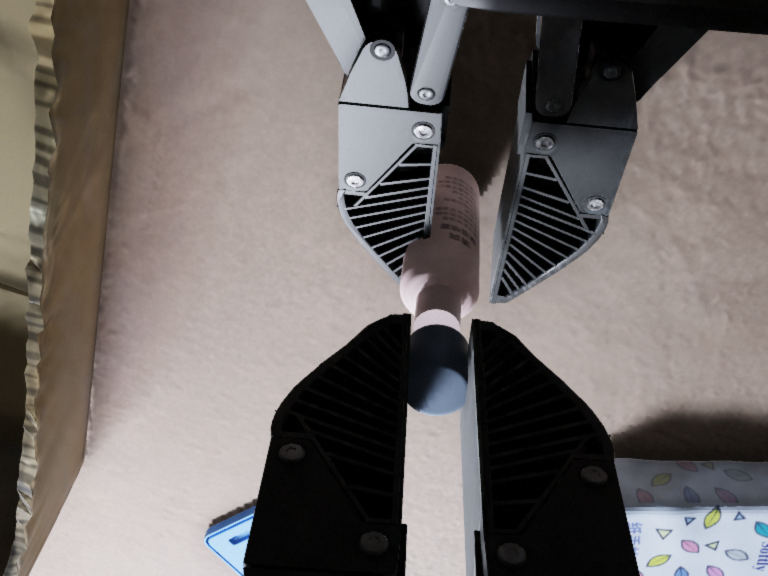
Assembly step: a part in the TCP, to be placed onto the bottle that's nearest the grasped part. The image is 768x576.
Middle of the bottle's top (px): [436, 328]
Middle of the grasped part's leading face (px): [436, 349]
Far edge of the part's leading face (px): [434, 375]
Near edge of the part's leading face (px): [438, 322]
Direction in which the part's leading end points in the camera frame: [0.05, -0.54, 0.84]
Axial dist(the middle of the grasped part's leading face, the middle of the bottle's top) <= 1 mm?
No
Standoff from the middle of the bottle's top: 1.4 cm
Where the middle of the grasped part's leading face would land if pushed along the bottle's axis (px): [438, 315]
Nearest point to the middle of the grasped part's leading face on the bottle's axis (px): [434, 362]
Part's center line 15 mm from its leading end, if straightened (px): [434, 391]
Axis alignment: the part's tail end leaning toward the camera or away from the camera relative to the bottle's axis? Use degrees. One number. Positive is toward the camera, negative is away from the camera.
0.9
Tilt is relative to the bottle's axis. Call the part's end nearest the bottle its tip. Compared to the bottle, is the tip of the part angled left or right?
Left.
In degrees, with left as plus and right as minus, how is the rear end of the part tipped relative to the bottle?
-1.9°
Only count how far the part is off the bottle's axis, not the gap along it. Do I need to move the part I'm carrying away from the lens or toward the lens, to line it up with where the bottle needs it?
I need to move it away from the lens.
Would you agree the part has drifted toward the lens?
Yes
